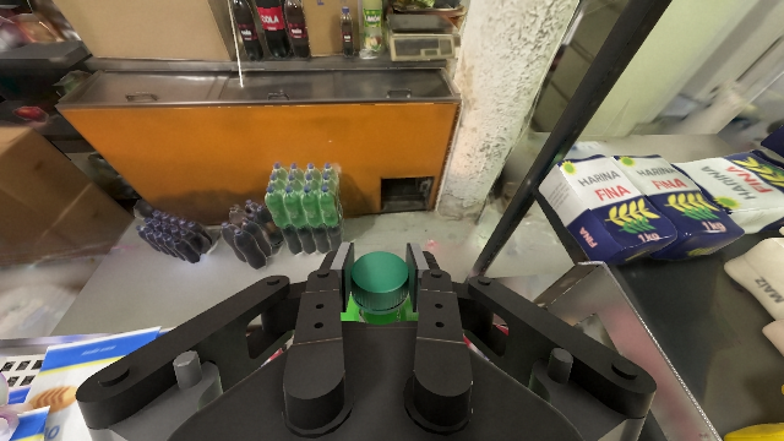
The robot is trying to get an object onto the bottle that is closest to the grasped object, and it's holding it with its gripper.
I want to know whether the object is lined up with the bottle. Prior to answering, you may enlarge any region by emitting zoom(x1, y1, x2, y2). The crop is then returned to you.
zoom(320, 250, 450, 380)
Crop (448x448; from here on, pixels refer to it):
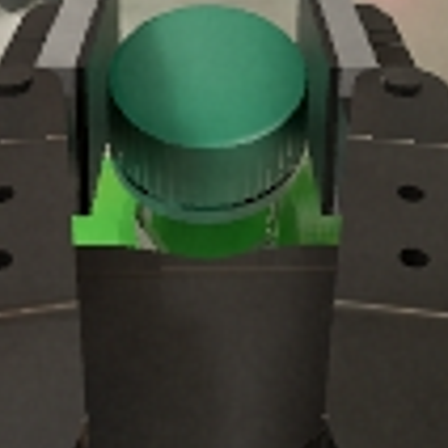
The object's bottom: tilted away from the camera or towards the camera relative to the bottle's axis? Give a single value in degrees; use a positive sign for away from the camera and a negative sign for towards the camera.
-16
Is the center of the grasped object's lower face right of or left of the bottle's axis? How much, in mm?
0.6 mm left
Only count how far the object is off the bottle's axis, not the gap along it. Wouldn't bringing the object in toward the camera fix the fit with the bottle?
Yes
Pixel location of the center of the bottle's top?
(210, 197)
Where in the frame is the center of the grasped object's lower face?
(207, 140)
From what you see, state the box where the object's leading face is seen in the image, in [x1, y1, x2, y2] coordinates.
[109, 70, 304, 223]
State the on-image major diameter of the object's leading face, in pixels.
196
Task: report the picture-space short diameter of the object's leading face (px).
153
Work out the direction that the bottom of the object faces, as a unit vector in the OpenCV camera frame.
[-0.03, 0.82, 0.57]
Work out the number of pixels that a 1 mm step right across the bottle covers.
5.9
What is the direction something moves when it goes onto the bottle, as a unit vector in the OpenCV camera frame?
[-0.04, 0.64, 0.77]
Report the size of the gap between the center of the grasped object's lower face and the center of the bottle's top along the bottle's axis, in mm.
14.4
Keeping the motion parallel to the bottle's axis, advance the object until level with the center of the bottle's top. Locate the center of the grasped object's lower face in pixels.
(207, 176)
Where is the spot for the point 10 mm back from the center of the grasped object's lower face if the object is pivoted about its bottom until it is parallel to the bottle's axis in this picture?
(208, 111)
